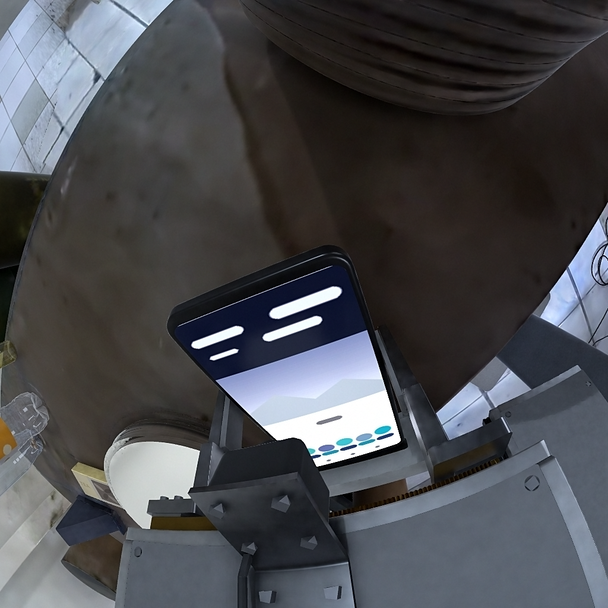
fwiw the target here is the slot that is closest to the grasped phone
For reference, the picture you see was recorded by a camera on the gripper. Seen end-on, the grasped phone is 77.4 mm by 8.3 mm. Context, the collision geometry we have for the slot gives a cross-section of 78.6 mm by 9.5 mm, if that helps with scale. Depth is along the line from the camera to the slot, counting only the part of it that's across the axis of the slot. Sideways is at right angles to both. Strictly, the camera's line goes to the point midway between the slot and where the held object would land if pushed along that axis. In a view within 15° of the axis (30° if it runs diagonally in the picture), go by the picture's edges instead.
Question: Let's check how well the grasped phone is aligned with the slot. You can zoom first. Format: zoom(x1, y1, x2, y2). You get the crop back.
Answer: zoom(170, 250, 460, 540)
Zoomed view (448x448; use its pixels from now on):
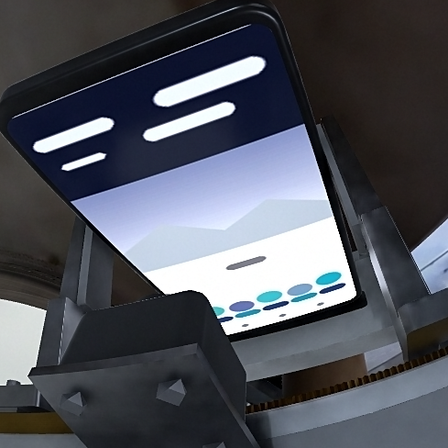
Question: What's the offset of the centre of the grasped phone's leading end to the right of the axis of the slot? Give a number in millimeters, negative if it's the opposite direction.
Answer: 0
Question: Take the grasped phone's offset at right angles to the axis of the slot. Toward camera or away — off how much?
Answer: 2 mm away from the camera.
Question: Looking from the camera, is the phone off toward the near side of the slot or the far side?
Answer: Far side
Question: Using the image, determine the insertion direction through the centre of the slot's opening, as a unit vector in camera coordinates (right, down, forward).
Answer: [0.36, 0.75, 0.55]
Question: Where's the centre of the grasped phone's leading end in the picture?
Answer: (286, 316)
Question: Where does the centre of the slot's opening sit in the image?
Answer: (289, 320)
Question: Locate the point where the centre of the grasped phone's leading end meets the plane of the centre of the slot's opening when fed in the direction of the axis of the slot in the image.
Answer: (287, 318)
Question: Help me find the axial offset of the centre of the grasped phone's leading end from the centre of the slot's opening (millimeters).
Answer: 3 mm
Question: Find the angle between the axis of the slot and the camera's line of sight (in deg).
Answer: 27°
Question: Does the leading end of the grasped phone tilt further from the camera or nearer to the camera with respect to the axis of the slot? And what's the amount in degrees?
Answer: Further, 3°
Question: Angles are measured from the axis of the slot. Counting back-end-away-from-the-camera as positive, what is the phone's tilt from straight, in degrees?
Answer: -3 degrees
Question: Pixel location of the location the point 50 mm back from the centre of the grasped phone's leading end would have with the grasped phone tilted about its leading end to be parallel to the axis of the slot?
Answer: (257, 269)
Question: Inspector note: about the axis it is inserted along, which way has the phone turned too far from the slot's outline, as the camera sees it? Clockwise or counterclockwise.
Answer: counterclockwise
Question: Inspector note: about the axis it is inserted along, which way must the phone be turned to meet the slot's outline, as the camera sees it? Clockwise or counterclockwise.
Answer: clockwise
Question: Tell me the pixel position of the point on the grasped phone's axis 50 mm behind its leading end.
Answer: (258, 275)
